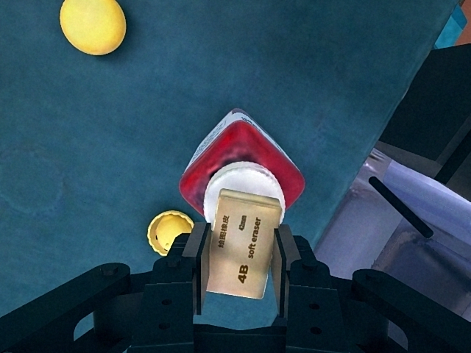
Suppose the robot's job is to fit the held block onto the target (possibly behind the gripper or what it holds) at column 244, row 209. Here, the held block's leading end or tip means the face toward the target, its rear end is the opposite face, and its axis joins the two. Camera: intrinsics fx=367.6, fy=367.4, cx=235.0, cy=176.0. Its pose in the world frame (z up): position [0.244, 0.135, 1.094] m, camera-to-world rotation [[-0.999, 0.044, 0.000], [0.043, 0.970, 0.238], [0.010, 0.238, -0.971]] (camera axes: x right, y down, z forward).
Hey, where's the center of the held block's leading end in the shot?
(241, 238)
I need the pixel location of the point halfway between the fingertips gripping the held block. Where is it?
(241, 250)
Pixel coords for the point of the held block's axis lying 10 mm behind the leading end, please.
(241, 248)
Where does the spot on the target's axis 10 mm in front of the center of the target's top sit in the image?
(245, 216)
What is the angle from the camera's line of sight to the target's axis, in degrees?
19°
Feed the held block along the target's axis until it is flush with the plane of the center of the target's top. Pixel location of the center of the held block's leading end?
(240, 227)
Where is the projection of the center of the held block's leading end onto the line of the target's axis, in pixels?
(245, 218)
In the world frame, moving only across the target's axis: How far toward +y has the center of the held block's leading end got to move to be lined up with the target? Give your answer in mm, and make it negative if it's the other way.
-9.5
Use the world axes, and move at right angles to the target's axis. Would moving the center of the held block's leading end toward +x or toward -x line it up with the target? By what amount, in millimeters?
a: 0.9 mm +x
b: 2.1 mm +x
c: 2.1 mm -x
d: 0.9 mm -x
c
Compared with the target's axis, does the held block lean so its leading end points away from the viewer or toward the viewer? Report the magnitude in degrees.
0°
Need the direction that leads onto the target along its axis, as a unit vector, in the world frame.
[0.00, 0.00, -1.00]
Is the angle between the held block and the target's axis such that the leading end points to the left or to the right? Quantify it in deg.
Right, 2°
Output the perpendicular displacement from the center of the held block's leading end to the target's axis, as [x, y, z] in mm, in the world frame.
[-2.1, -9.5, 0.0]
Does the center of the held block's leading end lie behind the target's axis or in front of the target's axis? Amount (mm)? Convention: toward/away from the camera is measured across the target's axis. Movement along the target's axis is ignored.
Behind, 9.4 mm
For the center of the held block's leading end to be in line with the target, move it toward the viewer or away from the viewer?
Toward
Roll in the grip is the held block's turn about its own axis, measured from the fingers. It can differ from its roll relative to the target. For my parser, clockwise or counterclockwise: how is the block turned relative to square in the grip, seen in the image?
clockwise
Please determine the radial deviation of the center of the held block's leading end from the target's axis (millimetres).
9.8 mm
